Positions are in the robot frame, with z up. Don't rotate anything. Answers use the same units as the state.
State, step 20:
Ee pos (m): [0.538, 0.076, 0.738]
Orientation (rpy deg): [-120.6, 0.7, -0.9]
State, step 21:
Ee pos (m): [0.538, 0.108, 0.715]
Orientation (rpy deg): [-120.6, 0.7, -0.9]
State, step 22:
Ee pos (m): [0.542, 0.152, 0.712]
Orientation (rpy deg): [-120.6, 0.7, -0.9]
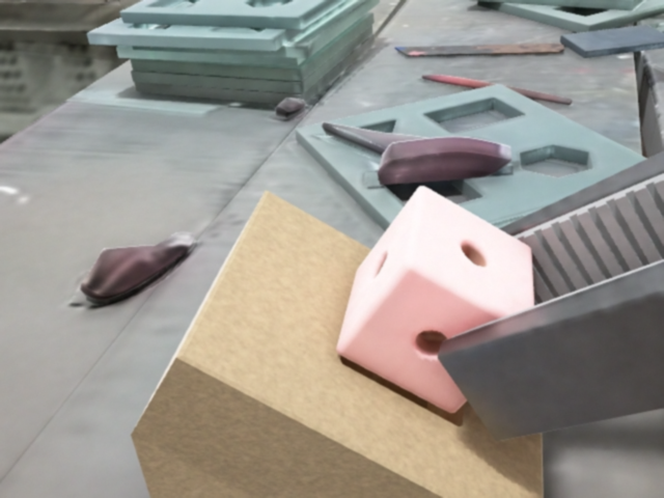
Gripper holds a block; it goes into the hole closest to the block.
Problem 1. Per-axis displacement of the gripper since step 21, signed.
[0.004, 0.044, -0.003]
